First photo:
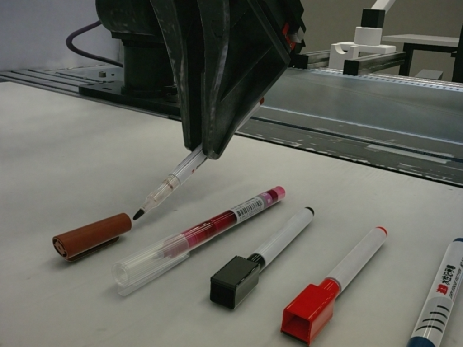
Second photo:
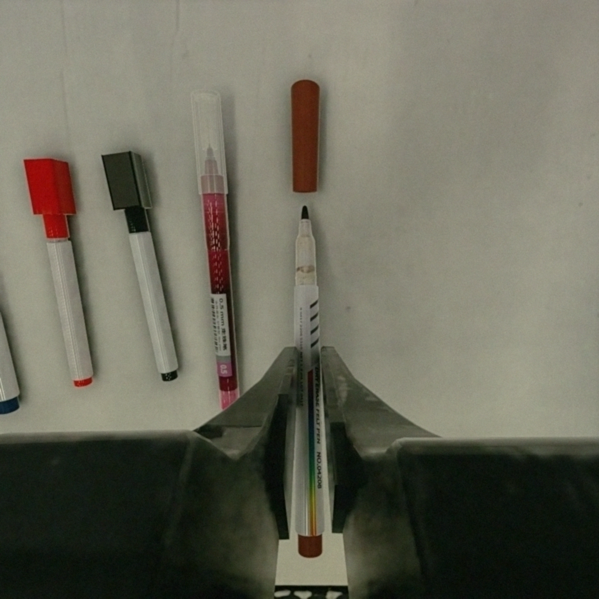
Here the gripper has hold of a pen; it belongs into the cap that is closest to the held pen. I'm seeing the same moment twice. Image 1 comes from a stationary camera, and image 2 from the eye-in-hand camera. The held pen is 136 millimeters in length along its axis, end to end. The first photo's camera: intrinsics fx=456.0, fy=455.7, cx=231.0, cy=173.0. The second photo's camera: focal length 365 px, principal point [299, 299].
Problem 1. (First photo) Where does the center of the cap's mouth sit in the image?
[125, 222]
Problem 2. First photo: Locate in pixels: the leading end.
[133, 219]
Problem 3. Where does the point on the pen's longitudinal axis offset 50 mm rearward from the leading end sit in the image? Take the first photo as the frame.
[187, 167]
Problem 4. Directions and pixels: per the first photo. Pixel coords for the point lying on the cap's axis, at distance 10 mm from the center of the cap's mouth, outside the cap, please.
[139, 216]
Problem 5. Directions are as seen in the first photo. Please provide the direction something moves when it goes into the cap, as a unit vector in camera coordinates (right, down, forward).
[-0.59, 0.22, -0.77]
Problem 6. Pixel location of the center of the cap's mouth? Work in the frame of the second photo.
[305, 192]
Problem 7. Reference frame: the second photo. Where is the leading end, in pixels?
[304, 205]
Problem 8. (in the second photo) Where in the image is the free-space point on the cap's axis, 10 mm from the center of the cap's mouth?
[304, 215]
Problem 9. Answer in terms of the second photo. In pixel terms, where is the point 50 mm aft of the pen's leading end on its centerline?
[306, 318]
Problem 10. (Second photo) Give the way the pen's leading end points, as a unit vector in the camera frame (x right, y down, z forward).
[-0.01, -0.98, 0.19]
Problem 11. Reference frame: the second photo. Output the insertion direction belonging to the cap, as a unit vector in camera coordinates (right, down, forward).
[0.00, -0.97, -0.23]
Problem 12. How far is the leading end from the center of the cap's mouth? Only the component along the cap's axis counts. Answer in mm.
5.7 mm
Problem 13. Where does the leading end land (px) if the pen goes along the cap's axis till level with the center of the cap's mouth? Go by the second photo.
[304, 192]
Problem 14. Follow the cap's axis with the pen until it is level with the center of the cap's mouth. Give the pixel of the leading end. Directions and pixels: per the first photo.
[125, 222]
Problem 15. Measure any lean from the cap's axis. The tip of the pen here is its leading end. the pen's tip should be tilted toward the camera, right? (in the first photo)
yes
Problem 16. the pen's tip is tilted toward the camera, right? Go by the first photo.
no
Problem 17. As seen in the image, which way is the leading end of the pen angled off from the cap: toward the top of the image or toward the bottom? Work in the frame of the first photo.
bottom
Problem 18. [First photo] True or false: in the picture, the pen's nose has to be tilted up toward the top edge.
True
